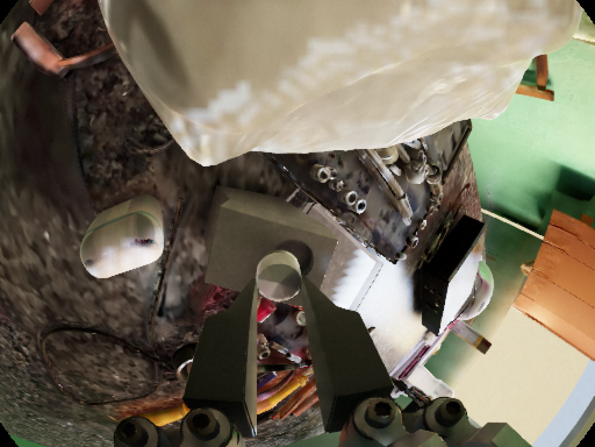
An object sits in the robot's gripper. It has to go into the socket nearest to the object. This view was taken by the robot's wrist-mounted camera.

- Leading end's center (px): (278, 268)
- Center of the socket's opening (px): (291, 261)
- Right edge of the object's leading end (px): (299, 266)
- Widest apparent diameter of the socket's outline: 44 px
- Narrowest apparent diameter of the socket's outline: 41 px
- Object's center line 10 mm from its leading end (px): (278, 280)
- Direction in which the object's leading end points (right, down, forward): [-0.10, -0.30, 0.95]
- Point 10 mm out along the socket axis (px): (293, 268)
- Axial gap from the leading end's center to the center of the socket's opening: 18 mm
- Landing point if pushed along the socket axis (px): (277, 253)
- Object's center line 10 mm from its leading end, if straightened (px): (278, 278)

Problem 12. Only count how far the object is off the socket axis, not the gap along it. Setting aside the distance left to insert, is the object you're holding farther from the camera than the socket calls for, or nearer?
Nearer

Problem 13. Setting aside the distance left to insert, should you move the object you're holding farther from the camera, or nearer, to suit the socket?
Farther
